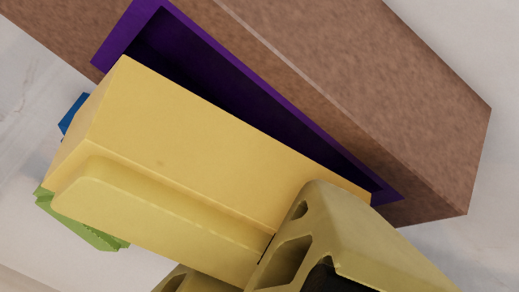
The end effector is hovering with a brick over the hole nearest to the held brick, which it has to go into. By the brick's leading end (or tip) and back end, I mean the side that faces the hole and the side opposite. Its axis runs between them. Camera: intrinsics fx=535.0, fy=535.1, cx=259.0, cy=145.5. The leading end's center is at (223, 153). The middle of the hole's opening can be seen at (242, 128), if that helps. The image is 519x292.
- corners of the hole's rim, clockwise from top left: (161, 4), (384, 189), (297, 213), (108, 70)
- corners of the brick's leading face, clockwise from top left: (123, 52), (372, 193), (290, 220), (74, 113)
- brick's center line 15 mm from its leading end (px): (206, 212)
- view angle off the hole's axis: 58.4°
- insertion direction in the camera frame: [0.39, -0.76, 0.51]
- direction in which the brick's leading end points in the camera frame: [0.22, -0.84, 0.49]
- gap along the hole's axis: 12.2 mm
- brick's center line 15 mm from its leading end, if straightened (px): (194, 206)
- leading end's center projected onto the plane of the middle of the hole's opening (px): (245, 114)
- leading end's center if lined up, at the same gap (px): (221, 165)
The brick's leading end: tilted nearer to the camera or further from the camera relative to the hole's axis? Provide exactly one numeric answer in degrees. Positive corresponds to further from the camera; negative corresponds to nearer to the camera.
-0.2
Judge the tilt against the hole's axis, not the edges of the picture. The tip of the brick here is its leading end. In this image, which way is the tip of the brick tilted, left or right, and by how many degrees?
Left, 10.9 degrees
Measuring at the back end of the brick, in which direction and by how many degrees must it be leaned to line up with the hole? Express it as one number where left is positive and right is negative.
+10.9°
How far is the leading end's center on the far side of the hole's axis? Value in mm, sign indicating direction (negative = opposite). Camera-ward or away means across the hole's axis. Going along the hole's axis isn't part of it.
-6.1
